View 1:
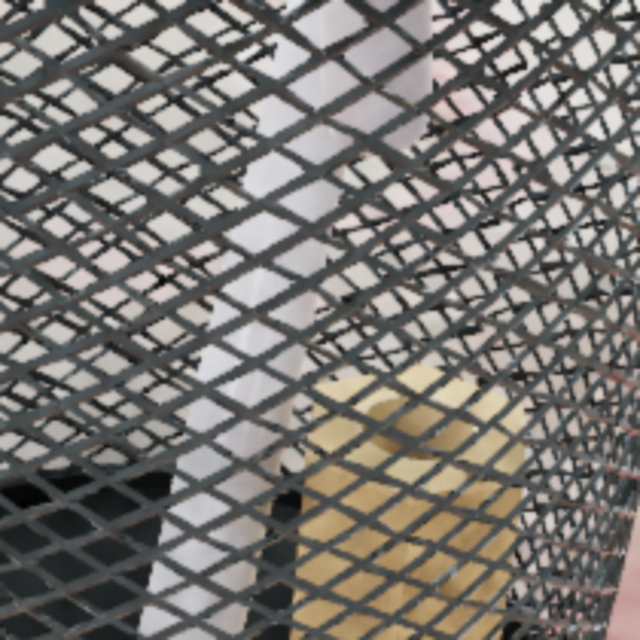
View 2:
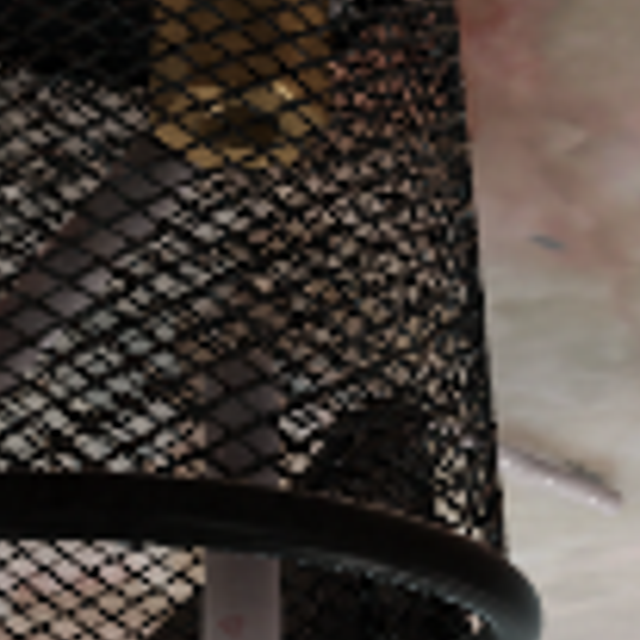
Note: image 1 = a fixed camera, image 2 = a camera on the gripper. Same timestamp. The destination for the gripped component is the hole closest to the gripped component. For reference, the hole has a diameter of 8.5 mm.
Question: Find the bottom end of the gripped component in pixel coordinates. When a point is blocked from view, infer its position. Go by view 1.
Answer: (377,152)
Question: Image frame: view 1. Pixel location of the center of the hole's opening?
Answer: (418,427)
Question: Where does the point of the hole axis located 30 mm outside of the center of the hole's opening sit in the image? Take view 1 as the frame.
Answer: (462,51)
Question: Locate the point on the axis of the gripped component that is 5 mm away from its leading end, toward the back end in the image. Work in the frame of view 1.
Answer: (377,84)
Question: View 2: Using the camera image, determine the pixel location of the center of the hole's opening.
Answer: (239,127)
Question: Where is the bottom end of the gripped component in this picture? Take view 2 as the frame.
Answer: (240,345)
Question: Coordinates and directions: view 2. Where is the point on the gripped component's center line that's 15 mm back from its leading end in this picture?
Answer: (241,492)
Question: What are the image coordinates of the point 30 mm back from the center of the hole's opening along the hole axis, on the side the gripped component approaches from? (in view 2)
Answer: (235,402)
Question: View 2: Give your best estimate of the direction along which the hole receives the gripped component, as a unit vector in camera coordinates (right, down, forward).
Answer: [0.03, -0.93, 0.37]
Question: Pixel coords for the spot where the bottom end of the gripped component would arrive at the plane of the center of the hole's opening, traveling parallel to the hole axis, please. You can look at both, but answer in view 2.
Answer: (242,152)
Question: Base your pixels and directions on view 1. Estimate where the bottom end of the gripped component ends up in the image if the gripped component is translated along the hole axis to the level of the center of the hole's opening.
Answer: (352,421)
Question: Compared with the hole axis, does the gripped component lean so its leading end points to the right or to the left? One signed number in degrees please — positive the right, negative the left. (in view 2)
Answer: -1
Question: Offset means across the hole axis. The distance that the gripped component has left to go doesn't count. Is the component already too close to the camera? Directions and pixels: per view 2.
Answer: No
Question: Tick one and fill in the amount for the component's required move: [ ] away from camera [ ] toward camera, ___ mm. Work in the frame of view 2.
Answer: Toward camera, 5 mm
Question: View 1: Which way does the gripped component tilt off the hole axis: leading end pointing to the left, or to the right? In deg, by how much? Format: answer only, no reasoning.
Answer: 6 degrees right
